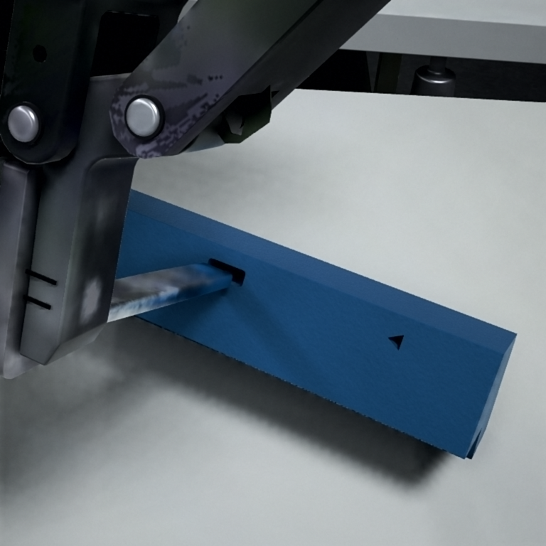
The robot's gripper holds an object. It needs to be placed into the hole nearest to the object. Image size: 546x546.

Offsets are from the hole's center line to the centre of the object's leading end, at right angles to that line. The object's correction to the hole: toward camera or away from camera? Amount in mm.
Toward camera, 1.8 mm.
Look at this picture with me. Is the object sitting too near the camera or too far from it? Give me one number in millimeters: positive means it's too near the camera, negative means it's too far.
-1.8 mm
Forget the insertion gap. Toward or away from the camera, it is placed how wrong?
Too far away from the camera
